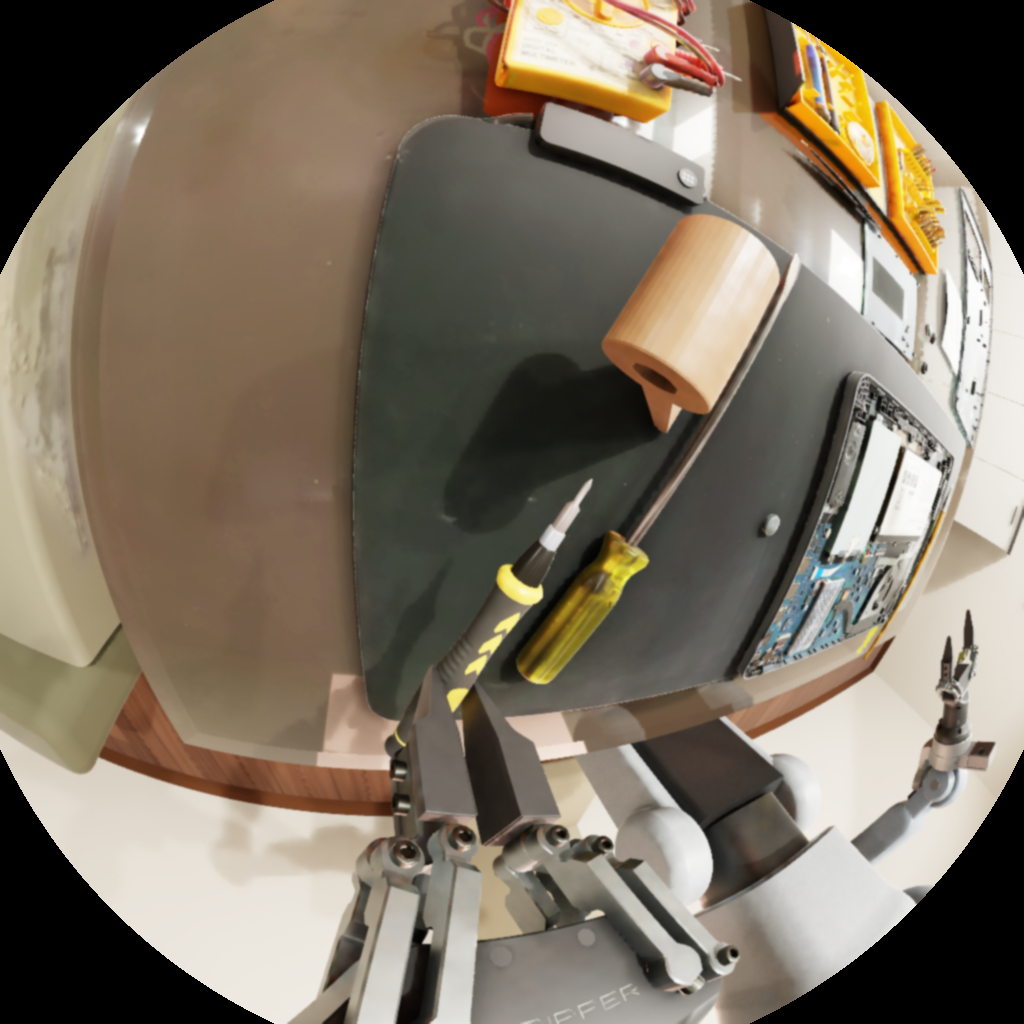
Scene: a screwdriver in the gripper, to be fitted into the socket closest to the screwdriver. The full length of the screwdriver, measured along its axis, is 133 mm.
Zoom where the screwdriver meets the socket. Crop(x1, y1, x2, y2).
crop(500, 270, 770, 540)
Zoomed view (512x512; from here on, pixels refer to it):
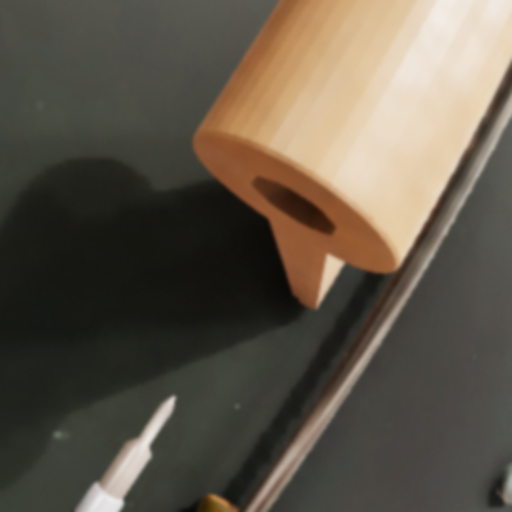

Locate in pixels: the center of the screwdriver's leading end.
x=174, y=396

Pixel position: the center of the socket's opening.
x=293, y=205

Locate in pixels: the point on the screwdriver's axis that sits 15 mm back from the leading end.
x=115, y=483

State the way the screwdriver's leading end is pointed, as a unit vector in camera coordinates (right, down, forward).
[0.52, -0.81, -0.26]

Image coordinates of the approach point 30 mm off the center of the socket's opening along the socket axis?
x=179, y=388

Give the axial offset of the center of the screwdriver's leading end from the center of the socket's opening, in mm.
31.4 mm

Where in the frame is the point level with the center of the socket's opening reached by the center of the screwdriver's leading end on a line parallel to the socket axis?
x=292, y=208

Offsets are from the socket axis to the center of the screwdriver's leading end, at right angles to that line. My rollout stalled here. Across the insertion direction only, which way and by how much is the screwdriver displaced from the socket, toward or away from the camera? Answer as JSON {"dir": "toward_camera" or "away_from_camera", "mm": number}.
{"dir": "away_from_camera", "mm": 1.8}

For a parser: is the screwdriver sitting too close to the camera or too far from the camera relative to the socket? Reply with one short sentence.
It is too far from the camera.
